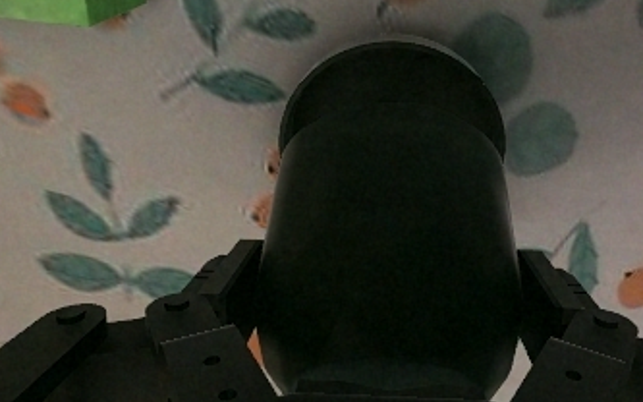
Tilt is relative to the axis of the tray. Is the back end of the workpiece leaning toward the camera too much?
No

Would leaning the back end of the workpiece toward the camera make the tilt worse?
No

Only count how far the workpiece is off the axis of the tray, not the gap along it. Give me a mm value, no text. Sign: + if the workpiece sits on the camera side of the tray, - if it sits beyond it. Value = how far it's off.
-4

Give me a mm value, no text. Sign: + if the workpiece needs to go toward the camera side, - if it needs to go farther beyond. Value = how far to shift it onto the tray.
4
